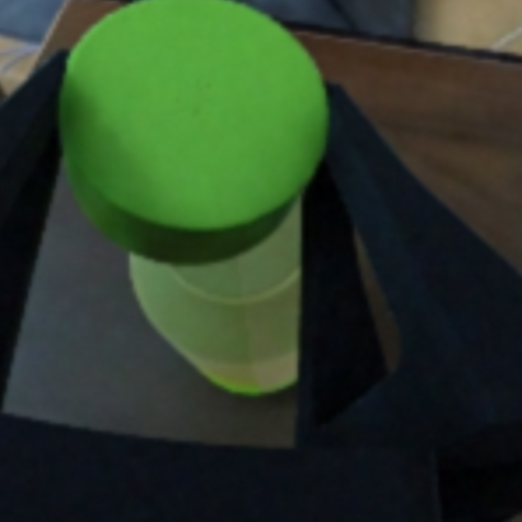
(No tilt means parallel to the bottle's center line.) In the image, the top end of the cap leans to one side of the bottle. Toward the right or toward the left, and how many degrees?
Toward the right, 12°
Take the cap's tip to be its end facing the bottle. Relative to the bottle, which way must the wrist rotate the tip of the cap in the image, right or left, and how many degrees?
Right, 12 degrees
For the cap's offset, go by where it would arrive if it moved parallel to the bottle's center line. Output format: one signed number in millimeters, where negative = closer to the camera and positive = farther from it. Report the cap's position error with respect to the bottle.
2.9
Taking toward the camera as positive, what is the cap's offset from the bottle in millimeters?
-2.9 mm
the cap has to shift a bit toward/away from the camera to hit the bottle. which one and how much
toward, 2.9 mm
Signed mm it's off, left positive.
7.2 mm
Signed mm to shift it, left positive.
-7.2 mm
